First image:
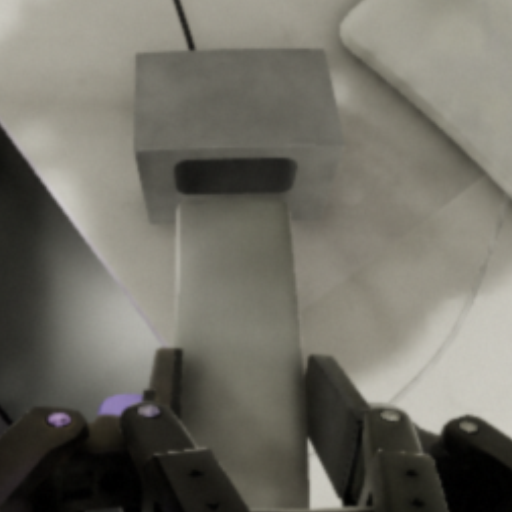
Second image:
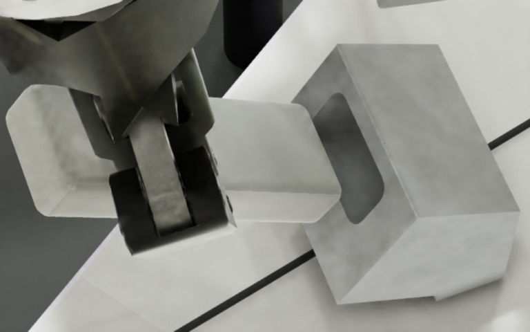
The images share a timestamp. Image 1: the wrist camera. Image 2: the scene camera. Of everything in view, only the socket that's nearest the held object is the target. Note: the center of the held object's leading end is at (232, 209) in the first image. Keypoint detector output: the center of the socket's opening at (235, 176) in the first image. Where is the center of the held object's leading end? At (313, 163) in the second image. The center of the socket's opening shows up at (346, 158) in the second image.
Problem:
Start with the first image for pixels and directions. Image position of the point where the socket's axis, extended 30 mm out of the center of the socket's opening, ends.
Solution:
(240, 252)
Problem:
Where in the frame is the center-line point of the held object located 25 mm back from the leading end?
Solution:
(235, 270)
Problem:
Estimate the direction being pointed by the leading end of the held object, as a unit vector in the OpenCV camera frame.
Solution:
[0.06, -0.90, 0.43]
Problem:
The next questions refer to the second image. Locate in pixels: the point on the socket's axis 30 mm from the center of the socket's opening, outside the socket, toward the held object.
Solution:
(275, 160)
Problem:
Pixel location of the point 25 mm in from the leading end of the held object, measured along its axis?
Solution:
(257, 160)
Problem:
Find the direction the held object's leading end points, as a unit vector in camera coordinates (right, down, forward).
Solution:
[0.76, 0.04, 0.65]
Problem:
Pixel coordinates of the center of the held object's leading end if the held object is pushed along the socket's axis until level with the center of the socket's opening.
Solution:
(337, 162)
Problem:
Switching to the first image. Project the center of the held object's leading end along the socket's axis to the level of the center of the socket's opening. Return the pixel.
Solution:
(230, 184)
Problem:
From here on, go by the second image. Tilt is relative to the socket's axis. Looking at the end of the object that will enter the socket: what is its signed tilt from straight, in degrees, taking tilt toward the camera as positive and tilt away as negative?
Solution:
-5°
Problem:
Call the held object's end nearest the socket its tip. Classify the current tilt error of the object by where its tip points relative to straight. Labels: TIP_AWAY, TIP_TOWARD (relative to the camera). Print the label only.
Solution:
TIP_AWAY
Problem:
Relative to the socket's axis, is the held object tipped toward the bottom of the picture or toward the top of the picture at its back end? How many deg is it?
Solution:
4 degrees up
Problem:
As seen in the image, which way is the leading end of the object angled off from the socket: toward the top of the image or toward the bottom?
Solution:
bottom
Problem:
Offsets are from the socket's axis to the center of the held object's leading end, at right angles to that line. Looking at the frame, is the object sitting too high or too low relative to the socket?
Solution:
Too low
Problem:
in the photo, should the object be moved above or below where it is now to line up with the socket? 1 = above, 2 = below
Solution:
1
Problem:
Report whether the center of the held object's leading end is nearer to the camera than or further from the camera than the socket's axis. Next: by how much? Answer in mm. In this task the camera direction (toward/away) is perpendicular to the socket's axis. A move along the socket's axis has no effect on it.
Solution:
4.9 mm further
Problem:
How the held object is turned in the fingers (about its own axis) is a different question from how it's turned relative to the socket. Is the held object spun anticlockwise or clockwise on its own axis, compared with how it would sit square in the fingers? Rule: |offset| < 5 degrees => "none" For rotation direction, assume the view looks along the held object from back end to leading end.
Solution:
Anticlockwise
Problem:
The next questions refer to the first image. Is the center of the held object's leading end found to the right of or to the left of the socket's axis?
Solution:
Left
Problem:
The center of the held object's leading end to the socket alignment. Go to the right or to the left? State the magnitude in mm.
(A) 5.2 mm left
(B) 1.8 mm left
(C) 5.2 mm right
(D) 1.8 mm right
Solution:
D
